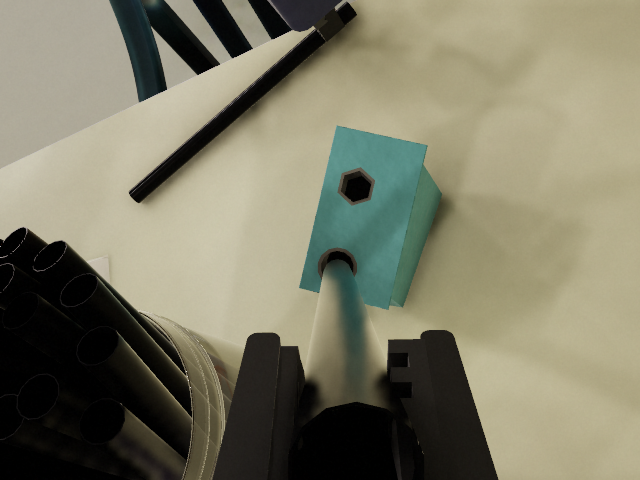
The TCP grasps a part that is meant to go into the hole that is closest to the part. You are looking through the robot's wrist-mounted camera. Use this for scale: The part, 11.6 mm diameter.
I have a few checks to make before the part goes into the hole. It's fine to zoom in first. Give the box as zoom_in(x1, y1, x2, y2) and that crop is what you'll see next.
zoom_in(300, 230, 400, 330)
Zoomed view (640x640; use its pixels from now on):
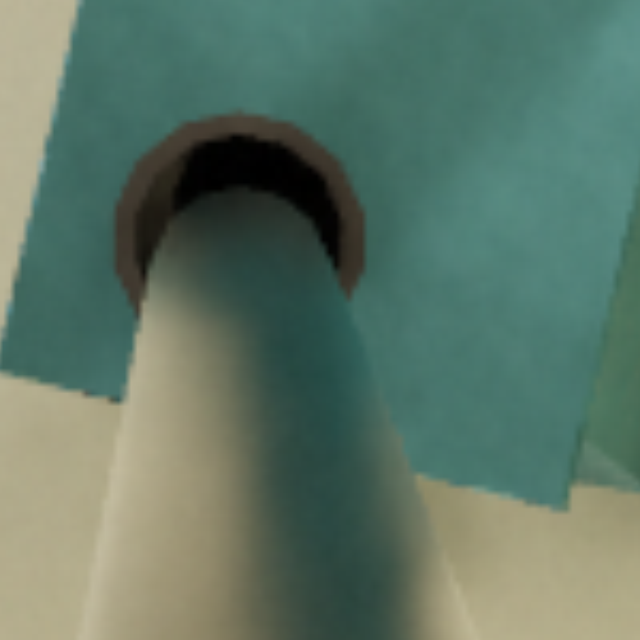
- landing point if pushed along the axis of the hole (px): (244, 272)
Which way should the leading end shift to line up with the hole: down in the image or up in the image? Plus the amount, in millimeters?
2.1 mm up
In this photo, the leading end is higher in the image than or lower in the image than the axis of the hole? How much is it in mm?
2.1 mm lower
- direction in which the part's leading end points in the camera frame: [0.02, -0.03, 1.00]
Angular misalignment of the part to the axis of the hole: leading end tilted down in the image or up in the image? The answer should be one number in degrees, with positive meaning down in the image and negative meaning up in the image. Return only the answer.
0
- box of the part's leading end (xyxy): [152, 187, 329, 366]
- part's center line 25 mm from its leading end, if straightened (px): (210, 312)
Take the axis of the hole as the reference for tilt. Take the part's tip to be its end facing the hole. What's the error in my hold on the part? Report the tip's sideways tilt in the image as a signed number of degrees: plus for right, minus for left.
-4°
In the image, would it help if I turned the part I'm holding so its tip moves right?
Yes
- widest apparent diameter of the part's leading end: 181 px
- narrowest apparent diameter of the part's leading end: 176 px
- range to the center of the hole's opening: 25.2 cm
